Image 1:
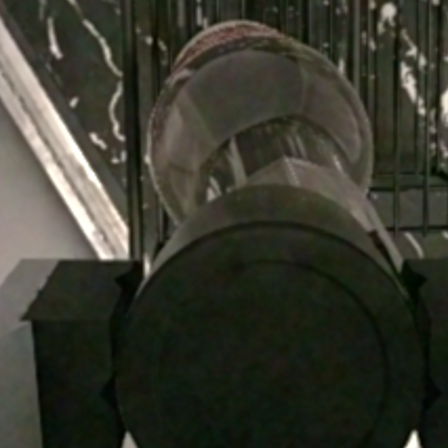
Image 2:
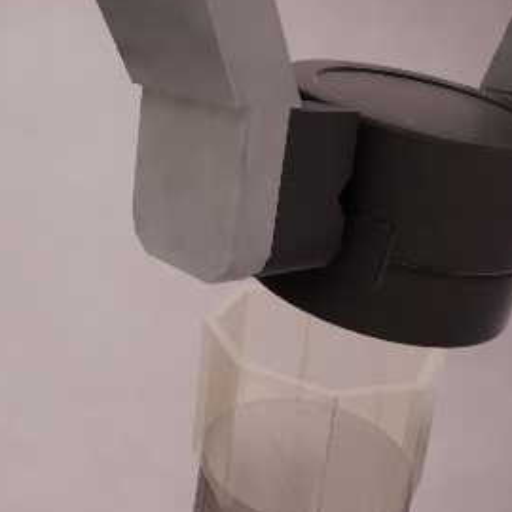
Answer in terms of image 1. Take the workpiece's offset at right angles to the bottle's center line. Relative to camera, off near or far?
Near
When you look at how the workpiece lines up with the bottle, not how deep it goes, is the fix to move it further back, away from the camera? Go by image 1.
Yes
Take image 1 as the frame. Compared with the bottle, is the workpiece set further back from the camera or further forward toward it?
Further forward
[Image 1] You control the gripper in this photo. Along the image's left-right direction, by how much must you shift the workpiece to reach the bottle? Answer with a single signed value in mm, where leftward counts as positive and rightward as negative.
-6.0 mm
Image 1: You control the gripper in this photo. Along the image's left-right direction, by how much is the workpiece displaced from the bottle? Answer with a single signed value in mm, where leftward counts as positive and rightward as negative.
+6.0 mm
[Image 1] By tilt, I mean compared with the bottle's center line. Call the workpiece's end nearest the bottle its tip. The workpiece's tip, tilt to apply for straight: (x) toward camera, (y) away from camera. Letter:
x
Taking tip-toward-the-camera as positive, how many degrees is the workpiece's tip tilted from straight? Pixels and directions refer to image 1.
-6 degrees
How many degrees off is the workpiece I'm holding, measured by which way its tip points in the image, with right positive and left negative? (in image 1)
4°
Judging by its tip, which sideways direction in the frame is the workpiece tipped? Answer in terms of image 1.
Right
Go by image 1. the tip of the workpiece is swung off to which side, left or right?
right
